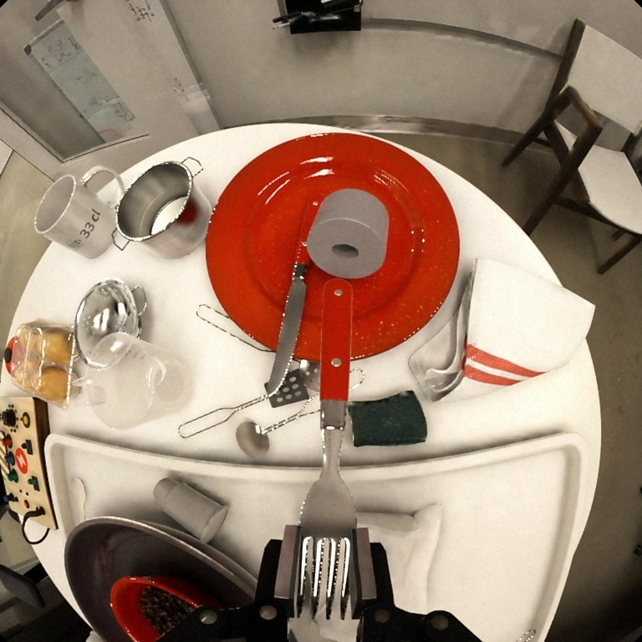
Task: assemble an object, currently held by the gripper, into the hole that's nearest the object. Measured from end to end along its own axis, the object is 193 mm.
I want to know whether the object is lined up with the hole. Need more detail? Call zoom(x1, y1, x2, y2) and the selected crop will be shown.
zoom(300, 200, 450, 350)
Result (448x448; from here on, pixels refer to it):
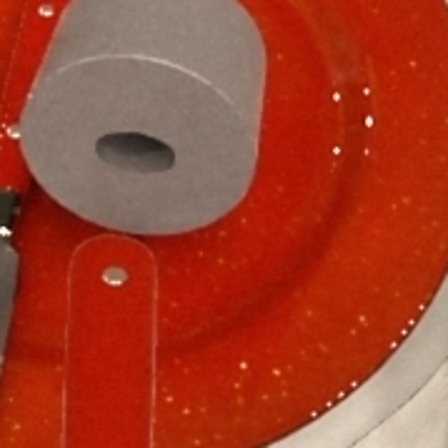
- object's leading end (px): (113, 241)
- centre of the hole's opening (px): (135, 153)
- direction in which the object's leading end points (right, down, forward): [0.06, -0.76, 0.65]
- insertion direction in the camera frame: [0.22, -0.80, 0.56]
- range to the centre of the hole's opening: 23.4 cm
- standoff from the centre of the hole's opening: 35.1 mm
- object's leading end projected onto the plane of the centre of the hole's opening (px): (139, 140)
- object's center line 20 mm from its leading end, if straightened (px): (96, 310)
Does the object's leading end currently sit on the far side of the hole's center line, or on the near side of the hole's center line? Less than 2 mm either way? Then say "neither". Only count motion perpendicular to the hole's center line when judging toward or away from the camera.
near side
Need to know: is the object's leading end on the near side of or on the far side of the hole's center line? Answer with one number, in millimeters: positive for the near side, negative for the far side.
4.5
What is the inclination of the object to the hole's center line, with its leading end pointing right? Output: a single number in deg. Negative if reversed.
-8
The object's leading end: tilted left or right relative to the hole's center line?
left
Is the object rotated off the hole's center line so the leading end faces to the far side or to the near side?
far side
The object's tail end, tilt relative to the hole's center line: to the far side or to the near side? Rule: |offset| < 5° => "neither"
near side
